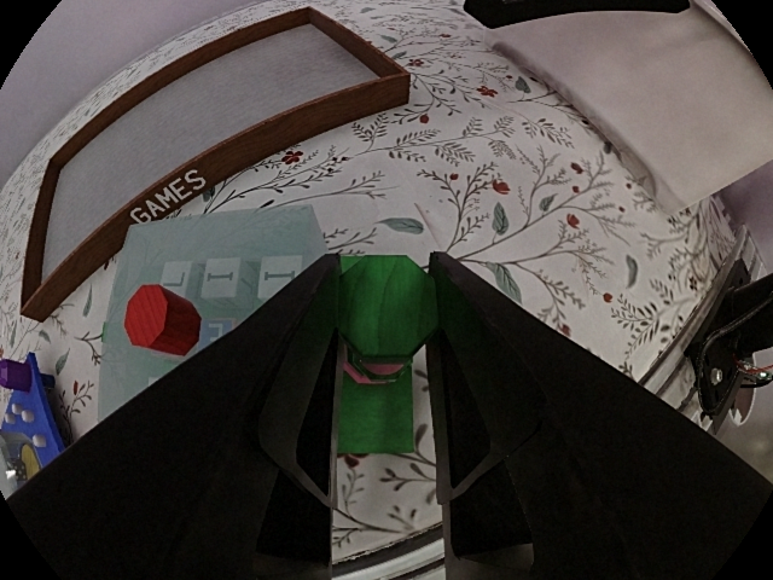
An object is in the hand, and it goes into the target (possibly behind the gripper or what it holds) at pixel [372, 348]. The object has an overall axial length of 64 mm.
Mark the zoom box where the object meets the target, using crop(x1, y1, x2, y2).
crop(310, 280, 460, 430)
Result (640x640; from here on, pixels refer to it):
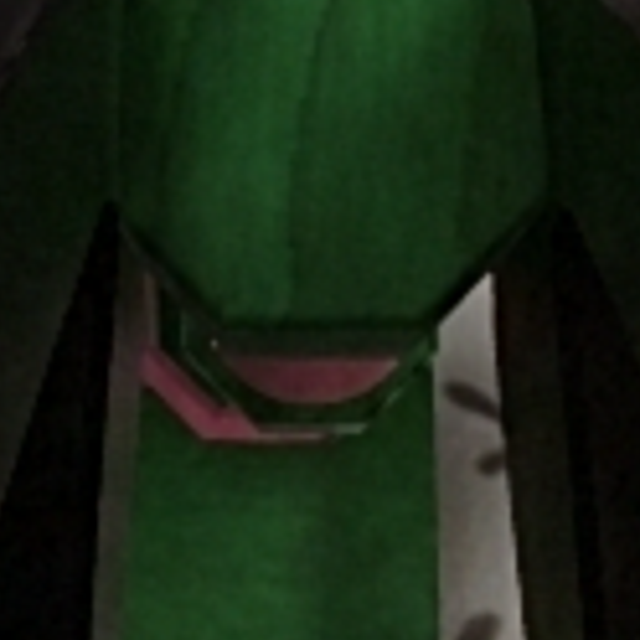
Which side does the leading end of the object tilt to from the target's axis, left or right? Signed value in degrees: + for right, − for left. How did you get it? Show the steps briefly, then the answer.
Leading end at (310, 318)
50 mm back along its center line: (317, 173)
If it were straight, that would be at (310, 226)
The difference has a component of 7.6 px right
At about 17.77 px/mm, that's 7.6 / 17.77 = 0.4 mm
Its top leans asin(0.4 / 50) = 0° that way
Answer: 0
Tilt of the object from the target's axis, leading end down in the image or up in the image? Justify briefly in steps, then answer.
Leading end at (310, 318)
50 mm back along its center line: (317, 173)
If it were straight, that would be at (310, 226)
The difference has a component of 53.4 px up in the image
At about 17.39 px/mm, that's 53.4 / 17.39 = 3.1 mm
Its top leans asin(3.1 / 50) = 4° that way, so its leading end points down in the image
Answer: Down
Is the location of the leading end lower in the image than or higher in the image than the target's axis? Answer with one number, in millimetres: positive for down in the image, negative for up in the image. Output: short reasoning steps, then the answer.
Leading end at (310, 318), target at (266, 289)
Gap along the axis ≈ 12.8 mm
Pushed straight in, it lands at (310, 331)
Its miss has a component of 41.6 px down in the image
Scale that way ≈ 9.47 px/mm
Offset = 41.6 / 9.47 = 4.4 mm
Answer: 4.4
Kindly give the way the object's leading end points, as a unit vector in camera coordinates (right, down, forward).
[-0.02, 0.37, 0.93]
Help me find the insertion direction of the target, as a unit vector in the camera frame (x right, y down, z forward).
[-0.01, 0.31, 0.95]
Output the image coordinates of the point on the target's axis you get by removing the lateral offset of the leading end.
(262, 272)
